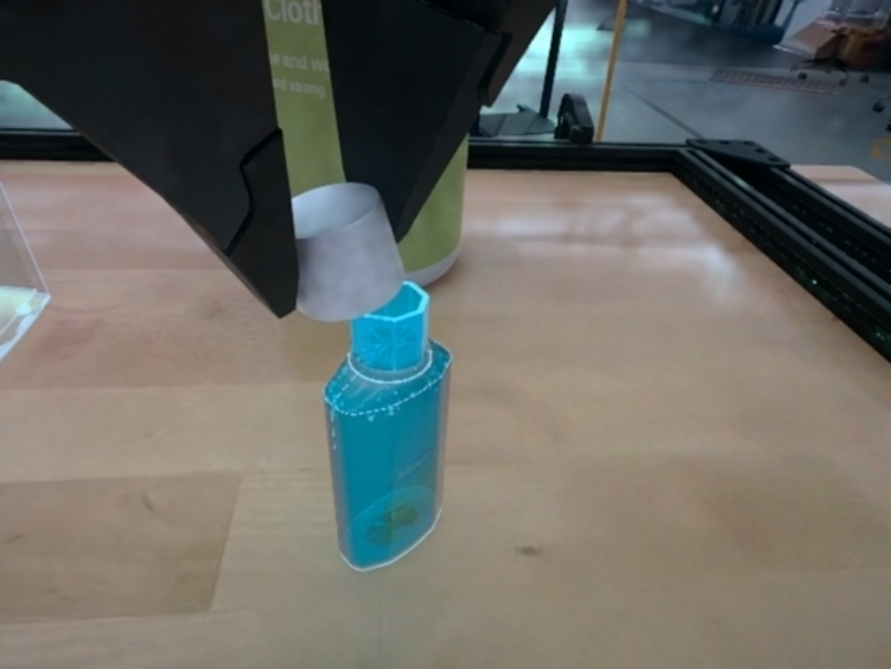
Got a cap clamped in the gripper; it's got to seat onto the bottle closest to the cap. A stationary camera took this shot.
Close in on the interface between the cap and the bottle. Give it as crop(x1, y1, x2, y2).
crop(210, 170, 470, 430)
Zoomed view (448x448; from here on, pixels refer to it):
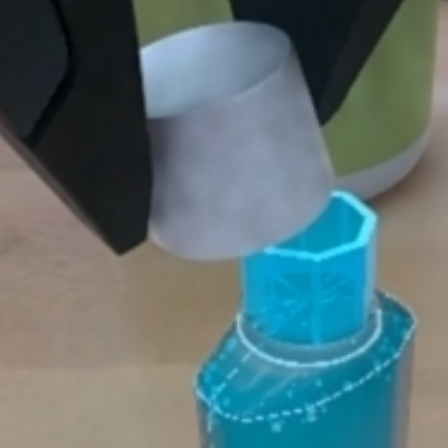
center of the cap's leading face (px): (242,201)
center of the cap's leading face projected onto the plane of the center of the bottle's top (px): (245,251)
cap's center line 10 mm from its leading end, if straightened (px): (238,127)
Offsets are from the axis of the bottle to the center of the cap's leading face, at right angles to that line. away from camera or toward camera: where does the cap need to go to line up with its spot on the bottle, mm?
away from camera, 7 mm
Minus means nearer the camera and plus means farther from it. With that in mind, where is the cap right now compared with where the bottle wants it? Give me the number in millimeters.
-7 mm
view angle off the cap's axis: 59°
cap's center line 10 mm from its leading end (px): (217,130)
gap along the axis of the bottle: 7 mm
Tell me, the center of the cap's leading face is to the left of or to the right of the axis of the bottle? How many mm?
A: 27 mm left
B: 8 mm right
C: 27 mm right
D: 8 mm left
D
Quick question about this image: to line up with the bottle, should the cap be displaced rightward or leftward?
It should be displaced rightward.
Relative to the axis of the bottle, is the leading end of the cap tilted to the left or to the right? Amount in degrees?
14° right
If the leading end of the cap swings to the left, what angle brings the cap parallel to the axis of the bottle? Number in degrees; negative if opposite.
14
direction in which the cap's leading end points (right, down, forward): [0.19, 0.77, 0.62]
